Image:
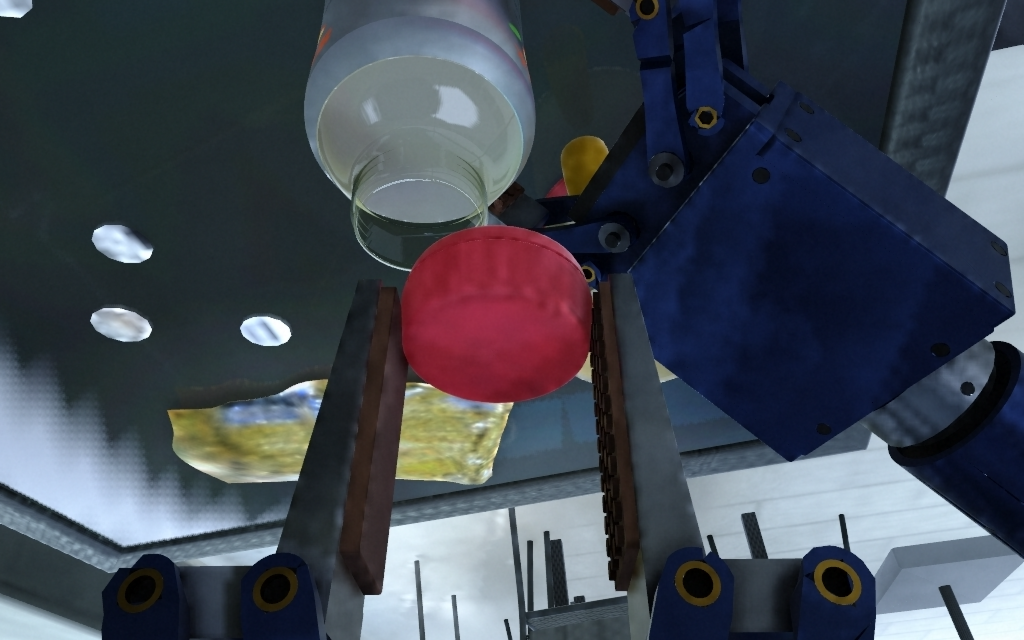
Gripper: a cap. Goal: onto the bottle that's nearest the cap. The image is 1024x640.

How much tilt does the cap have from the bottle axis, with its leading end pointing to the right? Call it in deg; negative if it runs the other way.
4
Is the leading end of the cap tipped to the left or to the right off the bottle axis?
Right
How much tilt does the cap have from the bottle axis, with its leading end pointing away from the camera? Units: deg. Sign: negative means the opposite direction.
2
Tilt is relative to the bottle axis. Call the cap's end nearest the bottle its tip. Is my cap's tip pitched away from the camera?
Yes.
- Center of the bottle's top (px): [419, 228]
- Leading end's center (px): [497, 287]
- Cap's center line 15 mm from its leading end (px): [496, 342]
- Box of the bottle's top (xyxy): [352, 177, 484, 271]
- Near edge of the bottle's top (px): [415, 176]
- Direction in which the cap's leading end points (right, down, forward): [0.00, -0.76, 0.65]
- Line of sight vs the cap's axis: 47 degrees
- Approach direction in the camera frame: [-0.06, -0.78, 0.62]
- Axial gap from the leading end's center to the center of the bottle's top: 18 mm
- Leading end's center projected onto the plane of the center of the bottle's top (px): [493, 226]
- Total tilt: 4 degrees
